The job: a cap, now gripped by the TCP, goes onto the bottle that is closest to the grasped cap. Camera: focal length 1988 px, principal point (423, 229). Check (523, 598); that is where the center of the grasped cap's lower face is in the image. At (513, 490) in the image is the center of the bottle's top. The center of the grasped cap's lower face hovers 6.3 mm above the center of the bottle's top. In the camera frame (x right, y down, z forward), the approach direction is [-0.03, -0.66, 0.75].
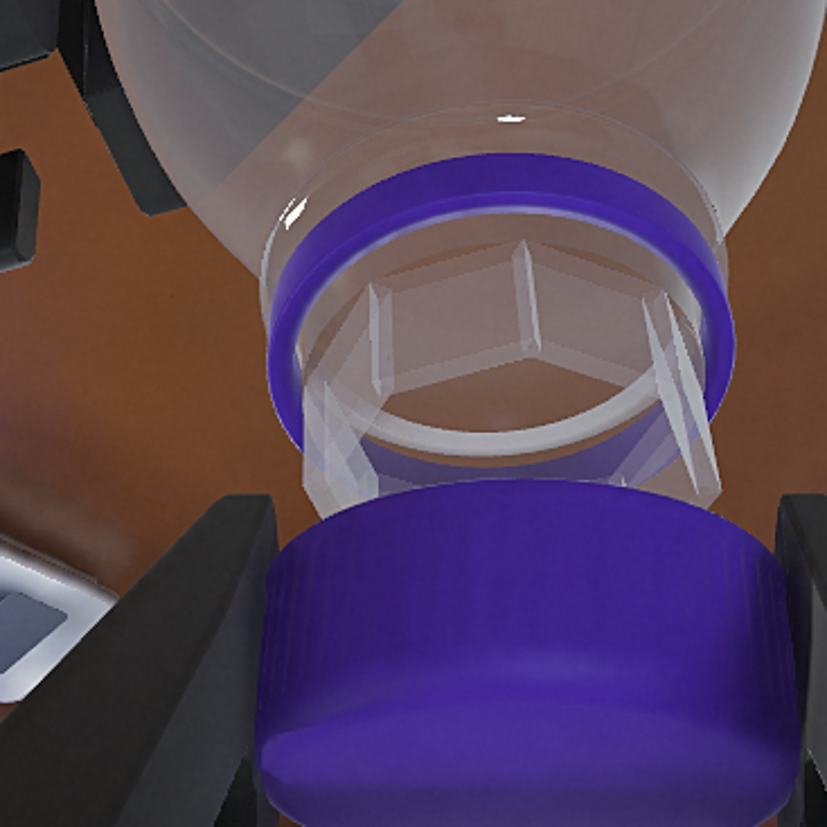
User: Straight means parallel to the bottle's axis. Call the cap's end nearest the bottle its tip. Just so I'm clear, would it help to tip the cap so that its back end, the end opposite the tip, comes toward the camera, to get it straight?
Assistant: Yes
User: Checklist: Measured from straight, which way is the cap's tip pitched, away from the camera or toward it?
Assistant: The tip is pitched 13° toward the camera.
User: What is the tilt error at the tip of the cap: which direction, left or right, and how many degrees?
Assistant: Right, 4°
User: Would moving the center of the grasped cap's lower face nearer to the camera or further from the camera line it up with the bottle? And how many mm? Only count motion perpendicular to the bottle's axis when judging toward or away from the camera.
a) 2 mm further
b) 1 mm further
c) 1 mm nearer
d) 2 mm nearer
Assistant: d
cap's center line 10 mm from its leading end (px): (525, 769)
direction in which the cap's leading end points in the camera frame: [0.02, -0.82, 0.57]
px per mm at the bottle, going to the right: 17.1
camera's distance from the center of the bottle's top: 11.7 cm
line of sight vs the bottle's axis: 49 degrees
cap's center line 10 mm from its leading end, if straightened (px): (537, 748)
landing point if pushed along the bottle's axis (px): (516, 513)
